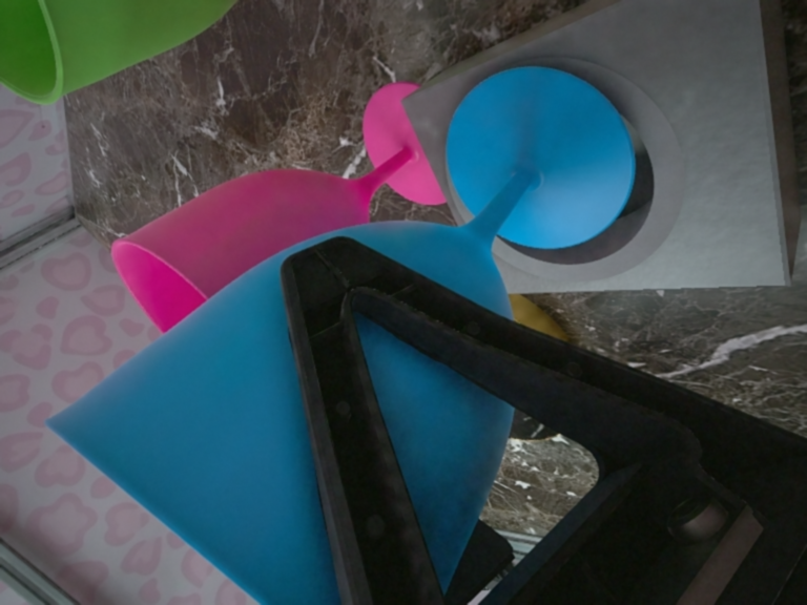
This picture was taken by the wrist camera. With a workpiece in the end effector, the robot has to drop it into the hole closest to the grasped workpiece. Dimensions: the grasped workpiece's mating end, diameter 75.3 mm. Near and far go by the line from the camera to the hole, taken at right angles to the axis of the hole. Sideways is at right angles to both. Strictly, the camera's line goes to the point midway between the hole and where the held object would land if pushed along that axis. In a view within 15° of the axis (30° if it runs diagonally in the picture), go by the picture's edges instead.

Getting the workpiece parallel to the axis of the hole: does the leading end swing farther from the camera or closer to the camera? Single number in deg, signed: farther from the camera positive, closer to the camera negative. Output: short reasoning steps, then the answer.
If it were straight, the workpiece would be seen about 34° from end-on
It's seen about 34° from end-on
Its back end leans 34 - 34 = 0°
So: 0
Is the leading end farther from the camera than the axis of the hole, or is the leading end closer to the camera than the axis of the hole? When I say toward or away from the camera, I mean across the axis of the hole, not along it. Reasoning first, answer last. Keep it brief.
Leading end at x=532, y=167, hole at x=548, y=185
Gap along the axis ≈ 5.0 mm
Pushed straight in, it lands at x=537, y=161
Its miss has a component of 11.7 px closer to the camera
Scale that way ≈ 2.2 px/mm
Offset = 11.7 / 2.2 = 5.3 mm
So: Closer
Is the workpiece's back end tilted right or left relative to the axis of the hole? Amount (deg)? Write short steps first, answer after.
Leading end at x=532, y=167
50 mm back along its center line: x=476, y=236
If it were straight, that would be at x=472, y=235
The difference has a component of 3.8 px right
At about 2.98 px/mm, that's 3.8 / 2.98 = 1.3 mm
Its back end leans asin(1.3 / 50) = 1° that way, so its leading end points left
So: 1° right
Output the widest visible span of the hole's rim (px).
195
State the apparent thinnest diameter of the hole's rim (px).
172
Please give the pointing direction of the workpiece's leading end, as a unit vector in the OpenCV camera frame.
[0.53, -0.63, 0.57]
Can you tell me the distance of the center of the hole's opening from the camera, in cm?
20.7 cm
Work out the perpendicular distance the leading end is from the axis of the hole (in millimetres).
11.2
